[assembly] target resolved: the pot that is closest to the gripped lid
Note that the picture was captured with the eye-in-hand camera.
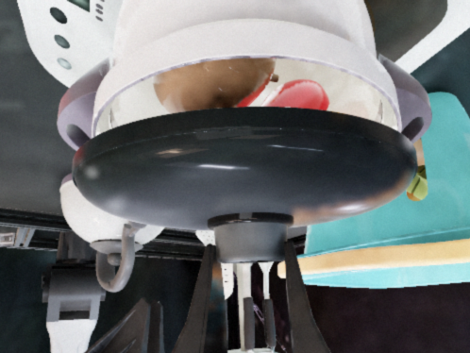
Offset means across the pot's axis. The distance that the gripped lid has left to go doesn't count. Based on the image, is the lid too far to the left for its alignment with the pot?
Yes
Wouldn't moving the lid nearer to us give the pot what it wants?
No
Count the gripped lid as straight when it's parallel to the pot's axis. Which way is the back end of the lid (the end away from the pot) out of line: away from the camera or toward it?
Away from the camera
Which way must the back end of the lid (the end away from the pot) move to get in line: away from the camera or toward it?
Toward it
